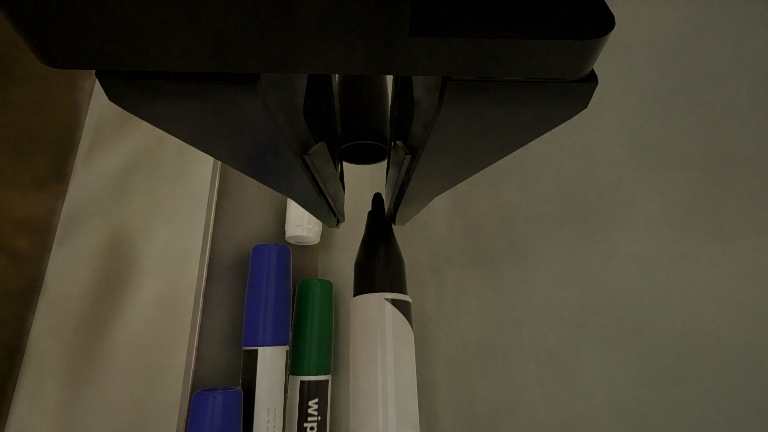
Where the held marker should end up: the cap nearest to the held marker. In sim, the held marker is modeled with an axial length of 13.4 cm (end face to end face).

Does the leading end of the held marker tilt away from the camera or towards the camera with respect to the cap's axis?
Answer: Away

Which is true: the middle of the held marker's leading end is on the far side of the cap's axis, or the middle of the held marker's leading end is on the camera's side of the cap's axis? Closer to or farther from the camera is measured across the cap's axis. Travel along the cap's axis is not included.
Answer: Far side

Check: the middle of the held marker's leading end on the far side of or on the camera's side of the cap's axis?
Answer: Far side
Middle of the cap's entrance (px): [363, 153]
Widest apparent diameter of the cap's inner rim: 47 px
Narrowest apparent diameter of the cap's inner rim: 22 px
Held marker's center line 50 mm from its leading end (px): [382, 358]
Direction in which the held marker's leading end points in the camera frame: [-0.03, -0.91, 0.42]
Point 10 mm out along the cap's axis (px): [364, 182]

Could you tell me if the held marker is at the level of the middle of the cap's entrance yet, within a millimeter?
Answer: No
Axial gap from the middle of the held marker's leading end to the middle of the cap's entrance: 11.9 mm
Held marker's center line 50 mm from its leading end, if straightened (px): [380, 358]
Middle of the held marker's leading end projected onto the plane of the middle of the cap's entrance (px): [377, 157]
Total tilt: 7 degrees
